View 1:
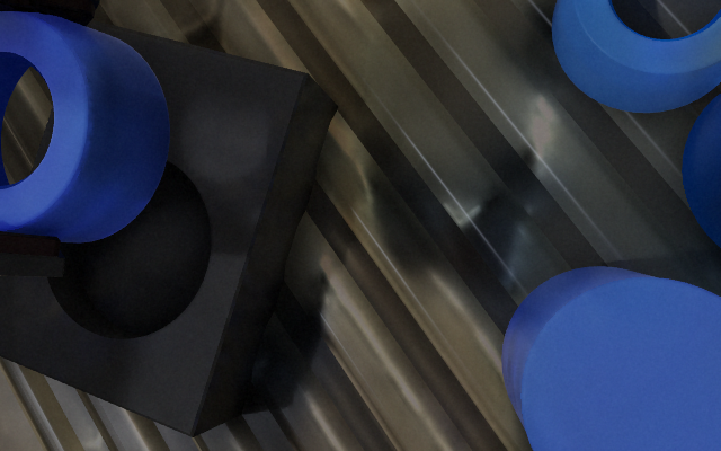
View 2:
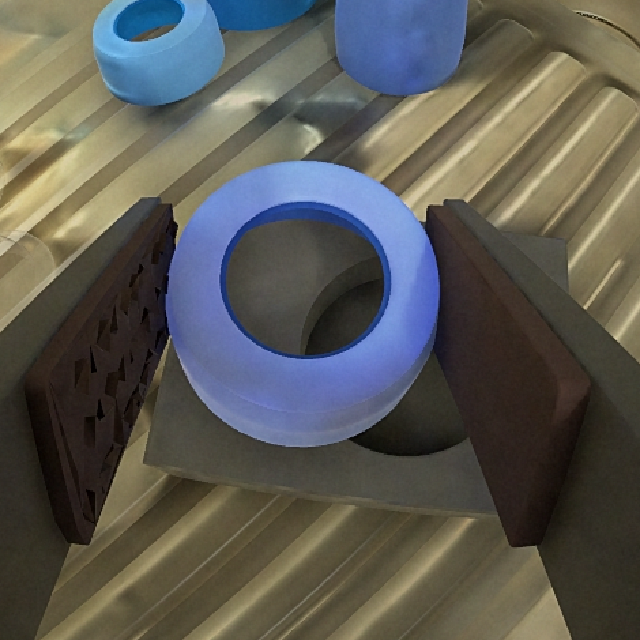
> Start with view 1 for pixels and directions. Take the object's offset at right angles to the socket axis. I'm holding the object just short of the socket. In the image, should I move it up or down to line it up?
down
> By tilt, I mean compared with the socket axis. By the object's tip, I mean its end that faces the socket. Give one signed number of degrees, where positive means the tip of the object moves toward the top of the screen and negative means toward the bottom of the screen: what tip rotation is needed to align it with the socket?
-5
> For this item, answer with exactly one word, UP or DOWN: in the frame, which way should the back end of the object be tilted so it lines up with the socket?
UP
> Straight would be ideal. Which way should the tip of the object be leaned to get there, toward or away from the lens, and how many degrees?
Away from the lens, 2°
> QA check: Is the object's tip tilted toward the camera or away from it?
The tip is tilted 2° toward the camera.
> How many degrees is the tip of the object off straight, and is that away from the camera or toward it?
2°, toward the camera
